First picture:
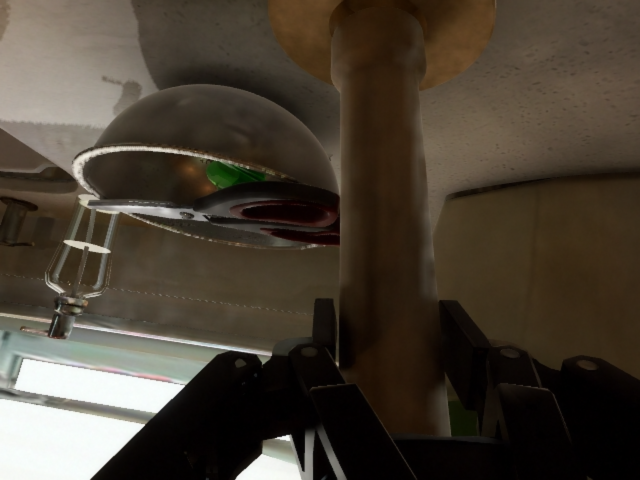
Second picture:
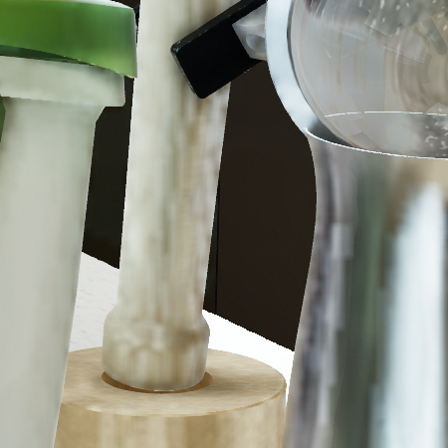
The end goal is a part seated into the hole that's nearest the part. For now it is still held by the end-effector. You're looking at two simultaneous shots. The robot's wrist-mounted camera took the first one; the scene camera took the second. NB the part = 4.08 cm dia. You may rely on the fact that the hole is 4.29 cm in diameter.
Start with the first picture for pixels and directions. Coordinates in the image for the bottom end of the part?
(376, 39)
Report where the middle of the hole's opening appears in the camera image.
(377, 30)
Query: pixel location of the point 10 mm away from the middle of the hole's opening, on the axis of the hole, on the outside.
(374, 49)
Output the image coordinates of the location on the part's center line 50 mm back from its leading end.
(381, 139)
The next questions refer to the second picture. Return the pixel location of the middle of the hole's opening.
(157, 377)
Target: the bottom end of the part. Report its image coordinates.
(152, 371)
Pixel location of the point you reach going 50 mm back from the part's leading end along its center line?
(165, 247)
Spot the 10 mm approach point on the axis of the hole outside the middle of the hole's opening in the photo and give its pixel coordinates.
(157, 352)
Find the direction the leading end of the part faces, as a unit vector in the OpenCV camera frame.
[-0.09, 0.93, 0.37]
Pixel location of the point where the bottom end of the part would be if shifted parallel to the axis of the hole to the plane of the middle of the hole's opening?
(152, 378)
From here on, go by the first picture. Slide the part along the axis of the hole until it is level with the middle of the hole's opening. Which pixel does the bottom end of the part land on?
(377, 33)
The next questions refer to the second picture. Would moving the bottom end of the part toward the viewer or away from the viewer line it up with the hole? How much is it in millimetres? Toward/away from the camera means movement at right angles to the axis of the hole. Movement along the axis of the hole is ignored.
Away, 1.1 mm
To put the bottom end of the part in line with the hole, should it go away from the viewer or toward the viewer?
Away
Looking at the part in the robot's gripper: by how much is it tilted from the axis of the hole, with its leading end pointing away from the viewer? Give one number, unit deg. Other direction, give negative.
7
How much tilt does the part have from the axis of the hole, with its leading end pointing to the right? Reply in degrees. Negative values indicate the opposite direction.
-4
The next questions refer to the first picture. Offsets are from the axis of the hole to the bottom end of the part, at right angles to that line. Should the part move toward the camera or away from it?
toward
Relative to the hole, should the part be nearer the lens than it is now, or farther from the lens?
Nearer
